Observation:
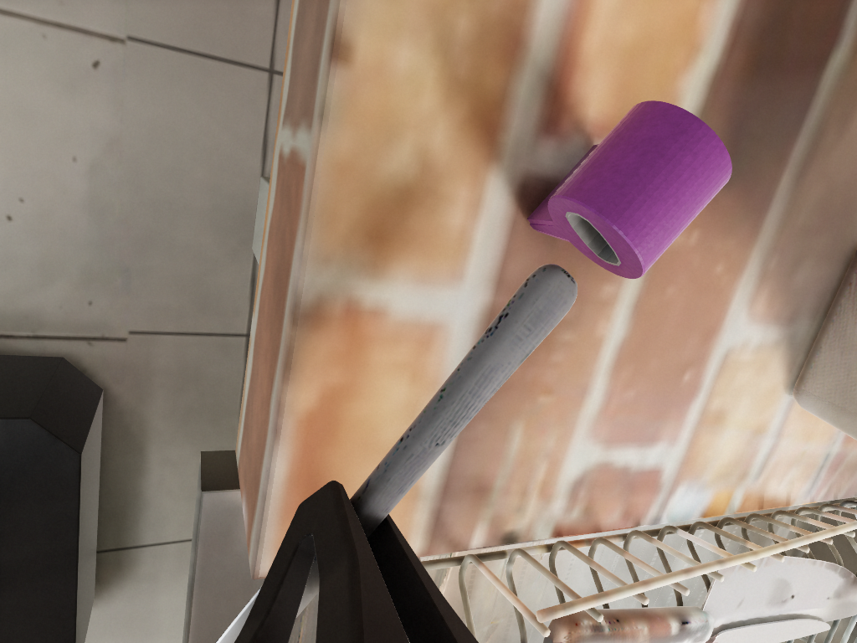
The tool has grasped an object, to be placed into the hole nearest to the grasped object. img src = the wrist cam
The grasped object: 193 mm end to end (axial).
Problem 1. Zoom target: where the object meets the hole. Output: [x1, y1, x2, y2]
[410, 170, 690, 450]
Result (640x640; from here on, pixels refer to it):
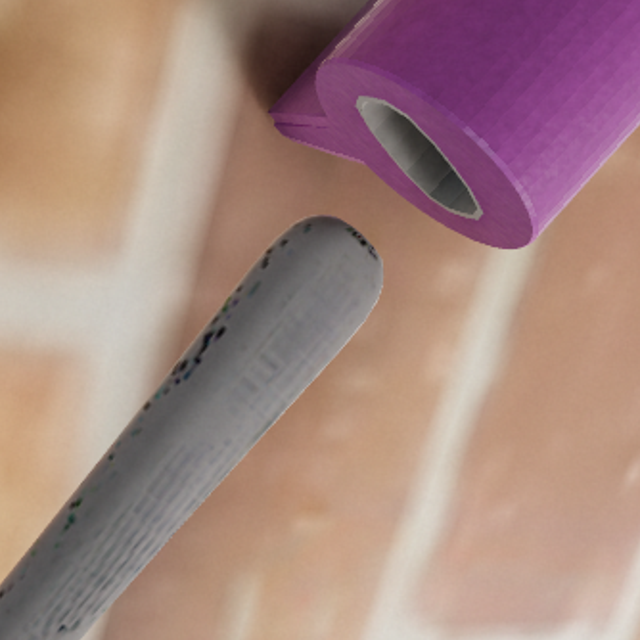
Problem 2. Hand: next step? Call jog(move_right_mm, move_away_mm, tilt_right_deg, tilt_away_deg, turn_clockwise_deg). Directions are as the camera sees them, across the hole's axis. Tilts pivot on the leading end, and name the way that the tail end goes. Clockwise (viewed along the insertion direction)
jog(-0.8, -0.1, -2, -2, 0)
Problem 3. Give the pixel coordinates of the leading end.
(357, 236)
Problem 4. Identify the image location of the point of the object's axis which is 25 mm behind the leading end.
(218, 400)
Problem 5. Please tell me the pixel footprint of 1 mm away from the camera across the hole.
2.8
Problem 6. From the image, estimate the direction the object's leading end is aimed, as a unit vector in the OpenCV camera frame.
[0.64, -0.77, -0.03]
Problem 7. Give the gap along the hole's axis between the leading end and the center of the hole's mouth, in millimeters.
11
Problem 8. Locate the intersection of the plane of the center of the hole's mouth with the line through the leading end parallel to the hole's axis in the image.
(423, 163)
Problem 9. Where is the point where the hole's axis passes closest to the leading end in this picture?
(353, 231)
